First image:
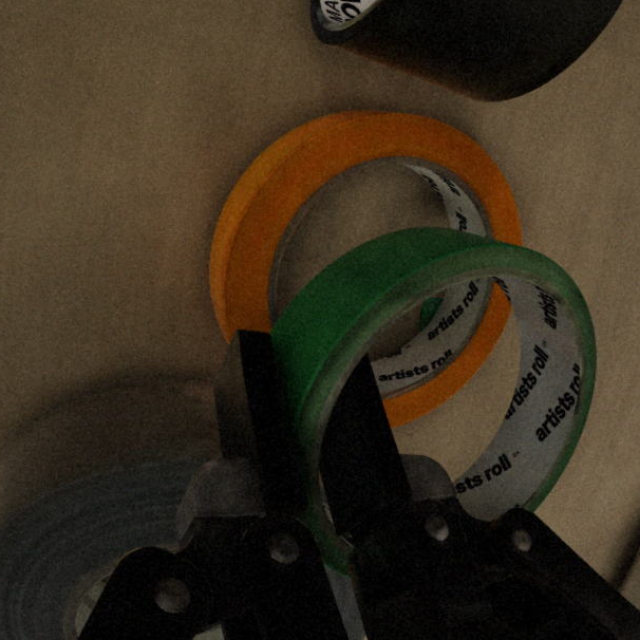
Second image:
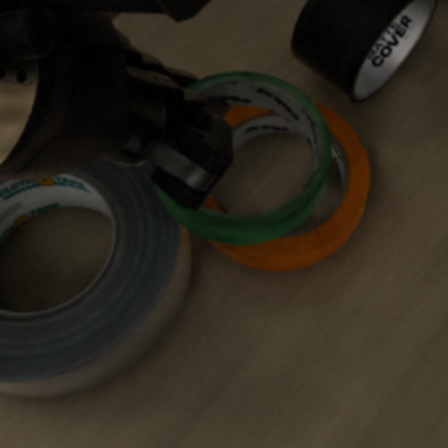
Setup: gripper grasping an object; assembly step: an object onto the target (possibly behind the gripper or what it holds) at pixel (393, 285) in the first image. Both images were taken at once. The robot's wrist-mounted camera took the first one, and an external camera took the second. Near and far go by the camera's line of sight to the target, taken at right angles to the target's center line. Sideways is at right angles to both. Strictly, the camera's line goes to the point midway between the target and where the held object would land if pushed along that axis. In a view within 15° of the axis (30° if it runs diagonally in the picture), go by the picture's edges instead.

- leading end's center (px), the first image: (412, 394)
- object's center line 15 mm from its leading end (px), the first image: (445, 417)
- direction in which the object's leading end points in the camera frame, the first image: [-0.56, -0.17, 0.81]
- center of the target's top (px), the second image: (279, 171)
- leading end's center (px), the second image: (243, 166)
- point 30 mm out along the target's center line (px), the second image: (279, 149)
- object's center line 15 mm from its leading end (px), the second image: (243, 153)
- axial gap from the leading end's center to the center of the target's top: 33.3 mm
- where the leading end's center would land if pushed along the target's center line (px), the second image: (246, 190)
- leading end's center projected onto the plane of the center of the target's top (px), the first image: (359, 346)

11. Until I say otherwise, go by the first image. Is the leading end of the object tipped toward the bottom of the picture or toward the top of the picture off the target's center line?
down

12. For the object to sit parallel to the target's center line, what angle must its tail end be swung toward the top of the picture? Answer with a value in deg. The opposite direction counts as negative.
-3

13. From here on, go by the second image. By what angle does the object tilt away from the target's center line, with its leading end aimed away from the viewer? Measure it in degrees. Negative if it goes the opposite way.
-1

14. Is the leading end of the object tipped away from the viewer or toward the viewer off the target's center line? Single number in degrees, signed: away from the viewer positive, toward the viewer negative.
-1
